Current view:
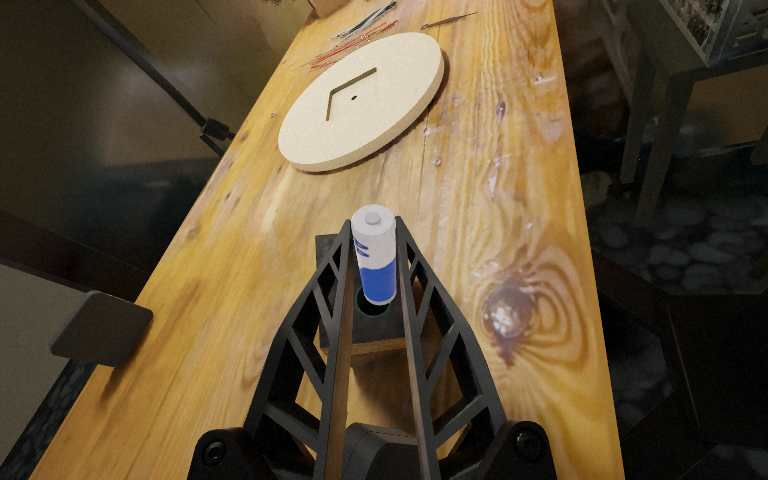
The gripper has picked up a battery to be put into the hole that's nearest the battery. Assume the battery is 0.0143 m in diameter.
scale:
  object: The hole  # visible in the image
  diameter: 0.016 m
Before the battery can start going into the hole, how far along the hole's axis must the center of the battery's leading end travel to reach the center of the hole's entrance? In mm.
12 mm
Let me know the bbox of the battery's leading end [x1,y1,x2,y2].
[364, 277, 396, 306]
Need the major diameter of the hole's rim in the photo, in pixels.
33
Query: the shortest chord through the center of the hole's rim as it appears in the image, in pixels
32
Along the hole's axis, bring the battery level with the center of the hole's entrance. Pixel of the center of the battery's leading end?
[379, 299]
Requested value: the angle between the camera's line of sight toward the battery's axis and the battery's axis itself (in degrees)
28
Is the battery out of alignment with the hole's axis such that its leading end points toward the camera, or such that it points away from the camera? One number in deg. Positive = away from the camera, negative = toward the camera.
-9
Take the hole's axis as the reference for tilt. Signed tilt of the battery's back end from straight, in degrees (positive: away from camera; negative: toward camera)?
+9°
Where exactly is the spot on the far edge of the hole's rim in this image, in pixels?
[375, 283]
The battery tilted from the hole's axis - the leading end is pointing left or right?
right
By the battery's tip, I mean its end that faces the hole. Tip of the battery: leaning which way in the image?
Right
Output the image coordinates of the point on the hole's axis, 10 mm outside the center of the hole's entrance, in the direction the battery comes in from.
[373, 292]
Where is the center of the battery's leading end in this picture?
[380, 291]
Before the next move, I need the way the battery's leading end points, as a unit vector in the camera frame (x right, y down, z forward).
[0.04, 0.60, 0.80]
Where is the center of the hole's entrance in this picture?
[373, 299]
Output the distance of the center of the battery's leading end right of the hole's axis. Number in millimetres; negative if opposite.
3
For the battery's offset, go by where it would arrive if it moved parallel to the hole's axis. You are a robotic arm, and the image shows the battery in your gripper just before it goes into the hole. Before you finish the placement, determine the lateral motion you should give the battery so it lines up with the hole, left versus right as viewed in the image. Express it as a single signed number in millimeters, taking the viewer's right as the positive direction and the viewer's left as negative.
-3 mm
